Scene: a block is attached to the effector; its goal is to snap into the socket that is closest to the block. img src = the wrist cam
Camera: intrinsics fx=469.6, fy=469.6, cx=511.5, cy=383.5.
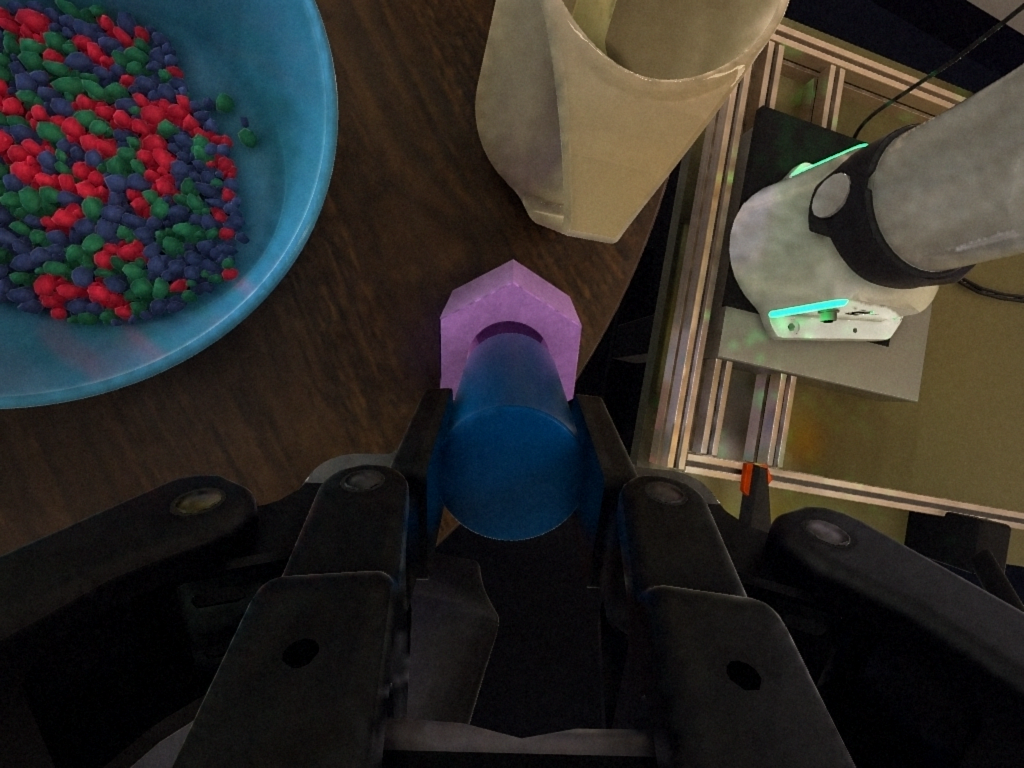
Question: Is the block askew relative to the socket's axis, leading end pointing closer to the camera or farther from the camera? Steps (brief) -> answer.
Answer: If it were straight, the block would be seen about 25° from end-on
It's seen about 18° from end-on
Its back end leans 25 - 18 = 7° closer to the camera, so its leading end points farther from the camera
Final answer: farther
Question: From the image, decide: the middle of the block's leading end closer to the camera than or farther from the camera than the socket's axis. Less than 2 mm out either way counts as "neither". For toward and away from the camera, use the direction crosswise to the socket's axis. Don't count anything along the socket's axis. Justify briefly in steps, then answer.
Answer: Leading end at (510, 378), socket at (508, 360)
Gap along the axis ≈ 23.4 mm
Pushed straight in, it lands at (510, 350)
Its miss has a component of 10.1 px closer to the camera
Scale that way ≈ 2.6 px/mm
Offset = 10.1 / 2.6 = 3.9 mm
Final answer: closer
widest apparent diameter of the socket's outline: 83 px
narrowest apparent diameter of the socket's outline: 76 px
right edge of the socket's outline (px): (550, 361)
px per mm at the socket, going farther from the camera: 2.6
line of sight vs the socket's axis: 23°
